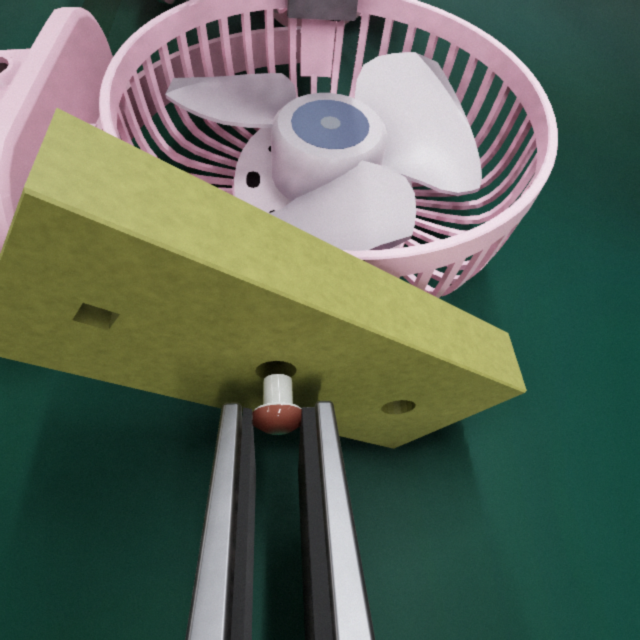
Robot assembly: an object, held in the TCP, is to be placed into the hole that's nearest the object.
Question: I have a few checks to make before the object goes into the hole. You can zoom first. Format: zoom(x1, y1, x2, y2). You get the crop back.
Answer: zoom(230, 330, 350, 450)
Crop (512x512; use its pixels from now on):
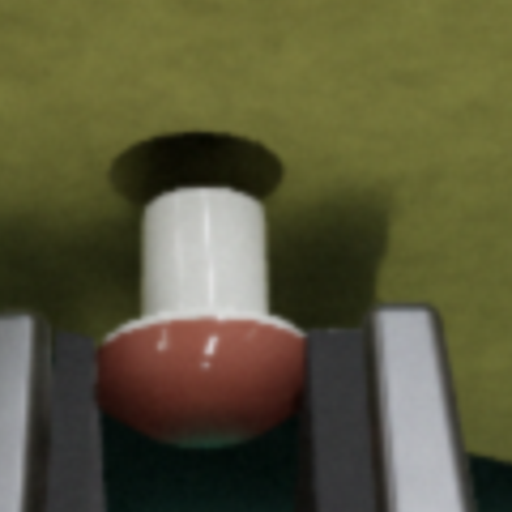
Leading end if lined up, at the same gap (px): (196, 228)
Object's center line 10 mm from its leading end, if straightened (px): (205, 384)
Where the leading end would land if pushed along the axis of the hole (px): (203, 161)
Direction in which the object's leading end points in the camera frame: [-0.06, -0.83, 0.56]
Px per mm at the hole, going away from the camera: 8.2

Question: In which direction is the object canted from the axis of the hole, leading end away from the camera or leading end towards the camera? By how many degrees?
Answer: 0°

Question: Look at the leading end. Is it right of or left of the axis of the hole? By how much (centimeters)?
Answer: 0.04 cm right

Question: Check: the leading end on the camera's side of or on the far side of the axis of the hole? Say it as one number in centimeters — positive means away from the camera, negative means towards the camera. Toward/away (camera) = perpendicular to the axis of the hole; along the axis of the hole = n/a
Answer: -0.15

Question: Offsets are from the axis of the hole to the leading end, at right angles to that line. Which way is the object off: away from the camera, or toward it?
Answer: toward
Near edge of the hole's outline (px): (195, 131)
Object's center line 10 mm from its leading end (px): (205, 383)
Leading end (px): (204, 216)
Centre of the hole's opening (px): (196, 174)
